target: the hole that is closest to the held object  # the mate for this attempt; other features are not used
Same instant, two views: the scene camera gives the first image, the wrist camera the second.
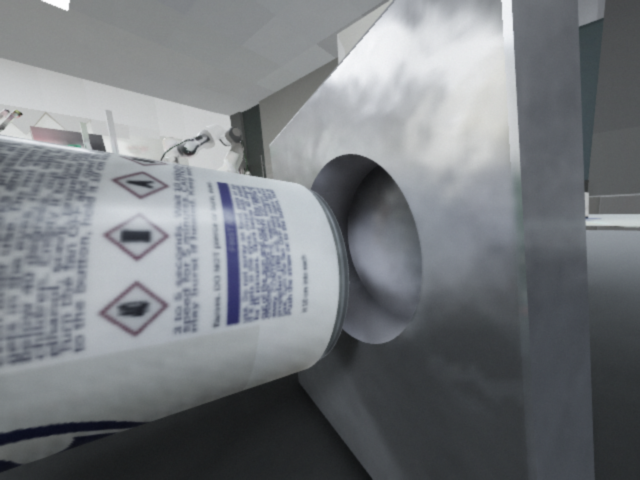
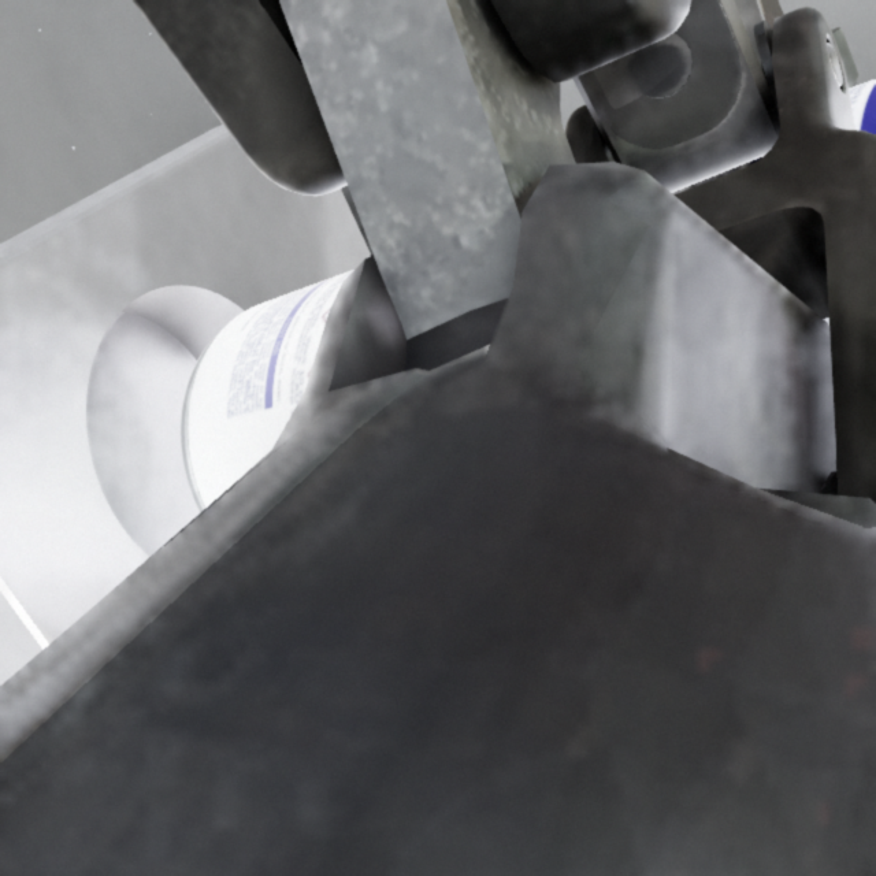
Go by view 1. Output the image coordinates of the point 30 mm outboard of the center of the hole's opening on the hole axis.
[256, 266]
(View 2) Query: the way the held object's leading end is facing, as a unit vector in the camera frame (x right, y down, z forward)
[-0.74, 0.14, 0.66]
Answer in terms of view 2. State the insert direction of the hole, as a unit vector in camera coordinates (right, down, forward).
[-0.84, 0.14, 0.53]
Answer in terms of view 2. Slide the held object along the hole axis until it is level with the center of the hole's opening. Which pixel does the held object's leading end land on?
[246, 454]
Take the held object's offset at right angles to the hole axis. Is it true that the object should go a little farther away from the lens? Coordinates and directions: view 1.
No
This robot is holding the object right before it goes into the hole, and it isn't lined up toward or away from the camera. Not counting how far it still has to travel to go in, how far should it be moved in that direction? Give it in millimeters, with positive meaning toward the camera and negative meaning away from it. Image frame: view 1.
+10.6 mm
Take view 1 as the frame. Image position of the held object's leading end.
[296, 271]
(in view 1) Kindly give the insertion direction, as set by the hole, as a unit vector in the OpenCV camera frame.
[0.87, -0.13, 0.48]
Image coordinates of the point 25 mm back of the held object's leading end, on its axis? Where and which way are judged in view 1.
[220, 277]
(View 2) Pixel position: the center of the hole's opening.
[210, 431]
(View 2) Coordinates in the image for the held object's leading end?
[297, 445]
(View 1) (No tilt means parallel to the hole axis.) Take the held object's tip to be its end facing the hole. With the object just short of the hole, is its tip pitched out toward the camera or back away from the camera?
Back away from the camera
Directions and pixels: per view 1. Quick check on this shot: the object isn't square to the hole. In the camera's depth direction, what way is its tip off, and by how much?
Away from the camera, 6°
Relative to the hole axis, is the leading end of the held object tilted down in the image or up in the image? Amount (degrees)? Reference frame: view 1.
7 degrees down
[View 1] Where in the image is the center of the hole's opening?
[343, 250]
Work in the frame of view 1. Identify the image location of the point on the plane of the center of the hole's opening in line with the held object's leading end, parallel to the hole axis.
[331, 264]
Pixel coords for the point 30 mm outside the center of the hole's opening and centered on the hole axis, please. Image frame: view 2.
[321, 408]
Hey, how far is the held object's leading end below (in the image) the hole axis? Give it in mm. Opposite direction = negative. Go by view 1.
4.1
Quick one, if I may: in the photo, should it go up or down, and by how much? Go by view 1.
Up, 4.1 mm
